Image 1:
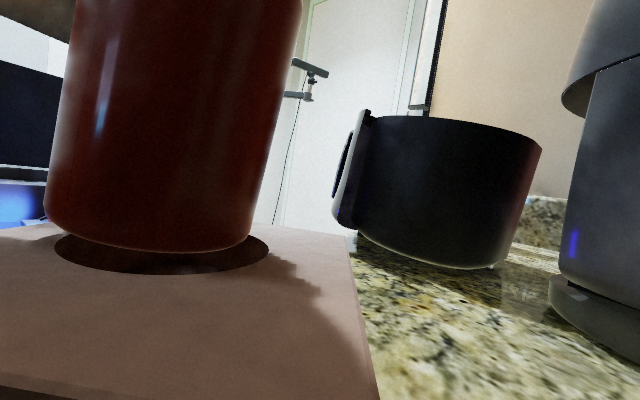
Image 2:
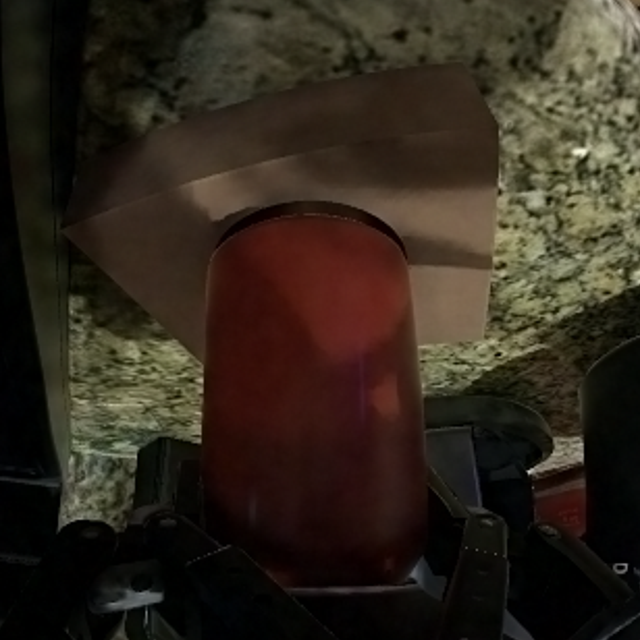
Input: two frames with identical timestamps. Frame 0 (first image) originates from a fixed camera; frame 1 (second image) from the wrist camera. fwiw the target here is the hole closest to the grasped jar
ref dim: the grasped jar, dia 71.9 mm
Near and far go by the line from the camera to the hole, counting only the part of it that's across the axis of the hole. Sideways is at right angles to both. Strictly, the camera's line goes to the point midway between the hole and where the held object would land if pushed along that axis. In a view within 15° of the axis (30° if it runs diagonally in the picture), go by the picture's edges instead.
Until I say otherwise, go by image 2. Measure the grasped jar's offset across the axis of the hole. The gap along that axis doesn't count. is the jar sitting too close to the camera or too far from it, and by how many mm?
too close to the camera, 8.6 mm
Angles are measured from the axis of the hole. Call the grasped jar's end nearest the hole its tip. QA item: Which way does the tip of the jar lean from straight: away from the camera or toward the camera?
The tip leans 7° toward the camera.
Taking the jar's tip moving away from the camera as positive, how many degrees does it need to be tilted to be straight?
7°
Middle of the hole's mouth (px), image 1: (178, 241)
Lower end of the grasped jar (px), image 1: (161, 223)
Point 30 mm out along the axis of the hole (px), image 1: (186, 170)
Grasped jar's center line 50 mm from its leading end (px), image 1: (186, 105)
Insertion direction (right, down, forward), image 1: [-0.15, 0.99, 0.07]
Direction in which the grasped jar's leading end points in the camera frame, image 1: [-0.26, 0.96, 0.10]
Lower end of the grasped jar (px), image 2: (307, 268)
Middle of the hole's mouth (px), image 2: (310, 269)
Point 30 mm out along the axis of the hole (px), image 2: (313, 335)
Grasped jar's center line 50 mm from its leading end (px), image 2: (312, 398)
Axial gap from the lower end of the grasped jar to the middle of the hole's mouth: 0.61 cm
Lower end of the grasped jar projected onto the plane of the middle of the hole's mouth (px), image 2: (307, 255)
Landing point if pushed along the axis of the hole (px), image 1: (160, 238)
